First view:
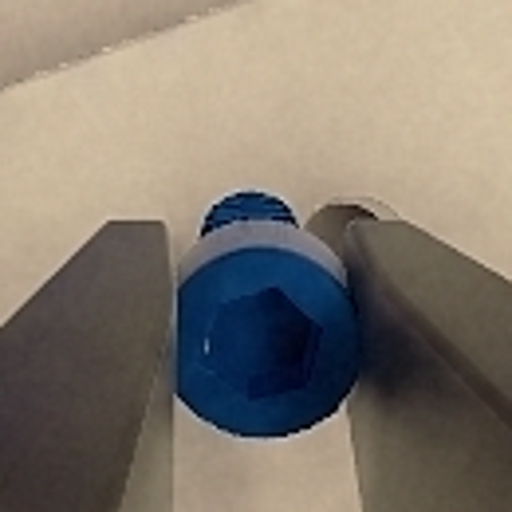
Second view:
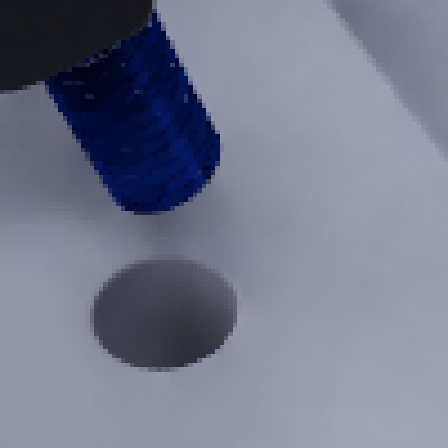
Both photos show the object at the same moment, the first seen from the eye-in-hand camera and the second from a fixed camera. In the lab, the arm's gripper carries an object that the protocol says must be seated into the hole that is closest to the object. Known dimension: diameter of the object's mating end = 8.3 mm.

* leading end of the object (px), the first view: (250,239)
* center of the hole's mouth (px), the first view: (354,252)
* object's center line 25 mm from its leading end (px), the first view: (262,332)
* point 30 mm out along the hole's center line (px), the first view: (389,248)
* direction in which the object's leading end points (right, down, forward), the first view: [0.09, -0.11, 0.99]
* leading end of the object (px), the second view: (163,164)
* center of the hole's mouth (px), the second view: (164,309)
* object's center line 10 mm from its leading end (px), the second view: (107,61)
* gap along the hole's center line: 4.5 mm
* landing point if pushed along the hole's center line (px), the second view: (170,210)
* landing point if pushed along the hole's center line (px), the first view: (249,240)
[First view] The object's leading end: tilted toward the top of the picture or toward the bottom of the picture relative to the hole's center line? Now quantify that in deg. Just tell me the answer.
up, 15 degrees
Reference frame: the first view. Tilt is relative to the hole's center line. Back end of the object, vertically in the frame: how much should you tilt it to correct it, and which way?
15°, up
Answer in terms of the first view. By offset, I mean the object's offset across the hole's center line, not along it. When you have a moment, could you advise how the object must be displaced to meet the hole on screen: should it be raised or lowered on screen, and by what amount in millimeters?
Lowered, 1.0 mm
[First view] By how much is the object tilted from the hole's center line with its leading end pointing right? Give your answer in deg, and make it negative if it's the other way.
-1
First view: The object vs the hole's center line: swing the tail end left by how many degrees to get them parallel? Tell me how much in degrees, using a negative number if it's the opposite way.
+1
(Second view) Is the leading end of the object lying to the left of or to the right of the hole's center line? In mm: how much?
right, 1.3 mm
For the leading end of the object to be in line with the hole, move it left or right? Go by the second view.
left
